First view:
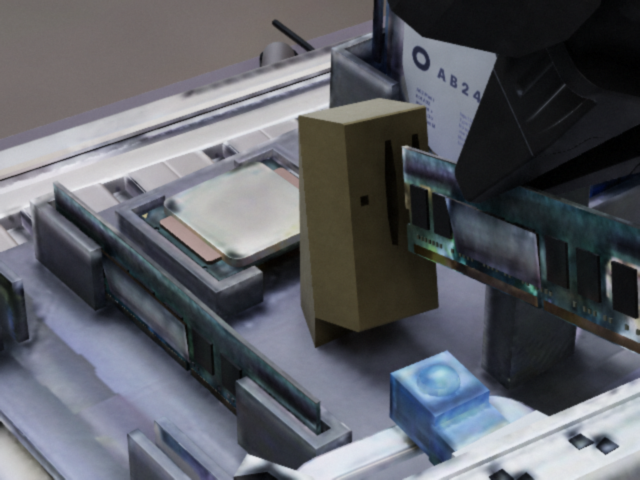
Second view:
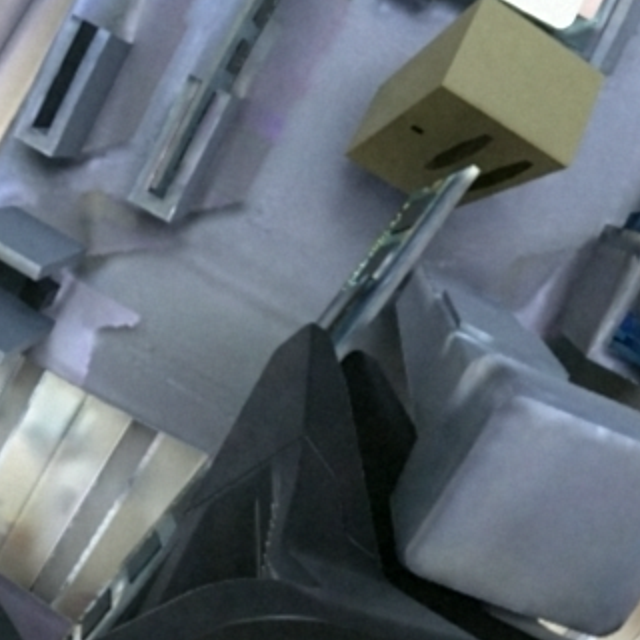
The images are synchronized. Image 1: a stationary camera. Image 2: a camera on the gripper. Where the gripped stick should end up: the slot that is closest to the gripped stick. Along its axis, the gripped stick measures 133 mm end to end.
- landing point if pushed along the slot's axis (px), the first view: (392, 195)
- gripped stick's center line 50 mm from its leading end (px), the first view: (496, 233)
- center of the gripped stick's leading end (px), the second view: (443, 182)

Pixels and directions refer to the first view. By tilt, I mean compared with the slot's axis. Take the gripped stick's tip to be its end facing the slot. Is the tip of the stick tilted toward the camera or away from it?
away

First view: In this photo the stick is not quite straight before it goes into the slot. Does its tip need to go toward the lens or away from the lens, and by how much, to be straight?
Toward the lens, 10.5°
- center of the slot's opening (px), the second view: (456, 154)
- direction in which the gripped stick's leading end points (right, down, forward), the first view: [-0.42, -0.20, 0.89]

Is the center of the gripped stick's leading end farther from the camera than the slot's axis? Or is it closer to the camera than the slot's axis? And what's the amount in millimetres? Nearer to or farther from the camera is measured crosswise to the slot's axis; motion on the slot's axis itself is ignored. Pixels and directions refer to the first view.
0 mm

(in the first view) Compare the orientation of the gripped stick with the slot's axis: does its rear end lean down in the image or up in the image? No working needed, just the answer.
down
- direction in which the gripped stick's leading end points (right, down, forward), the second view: [0.60, -0.74, 0.31]
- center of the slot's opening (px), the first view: (391, 193)
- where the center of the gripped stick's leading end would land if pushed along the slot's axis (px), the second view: (455, 154)
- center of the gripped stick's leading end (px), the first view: (407, 198)
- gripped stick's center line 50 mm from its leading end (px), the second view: (294, 376)
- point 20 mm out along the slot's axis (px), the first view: (436, 204)

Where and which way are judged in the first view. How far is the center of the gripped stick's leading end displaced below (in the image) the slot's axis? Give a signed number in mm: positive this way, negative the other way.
0

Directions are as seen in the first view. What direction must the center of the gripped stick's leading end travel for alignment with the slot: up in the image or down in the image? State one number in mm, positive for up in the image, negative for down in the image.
0

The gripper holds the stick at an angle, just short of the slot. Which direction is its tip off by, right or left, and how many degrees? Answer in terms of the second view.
Right, 10.8 degrees

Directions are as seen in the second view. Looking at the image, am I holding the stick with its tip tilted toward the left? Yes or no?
No
